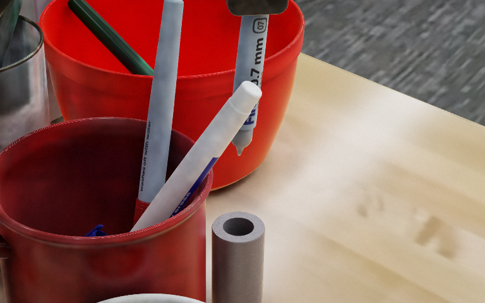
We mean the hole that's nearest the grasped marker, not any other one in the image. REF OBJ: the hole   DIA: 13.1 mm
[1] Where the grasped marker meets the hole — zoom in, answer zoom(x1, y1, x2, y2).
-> zoom(170, 90, 330, 250)
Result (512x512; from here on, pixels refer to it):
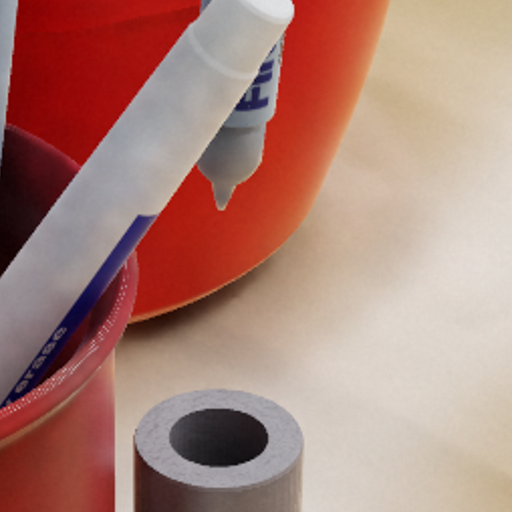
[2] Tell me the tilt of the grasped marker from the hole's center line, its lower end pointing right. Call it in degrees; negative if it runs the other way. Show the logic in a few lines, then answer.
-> Lower end at [220, 208]
10 mm back along its center line: [228, 140]
If it were straight, that would be at [222, 139]
The difference has a component of 6.7 px right
At about 8.09 px/mm, that's 6.7 / 8.09 = 0.8 mm
Its top leans asin(0.8 / 10) = 5° that way, so its lower end points left
So: -5
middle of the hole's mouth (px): [218, 437]
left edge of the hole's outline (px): [168, 436]
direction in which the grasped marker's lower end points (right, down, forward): [-0.10, 0.84, 0.53]
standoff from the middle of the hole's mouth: 35.1 mm
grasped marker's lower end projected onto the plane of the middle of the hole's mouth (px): [216, 436]
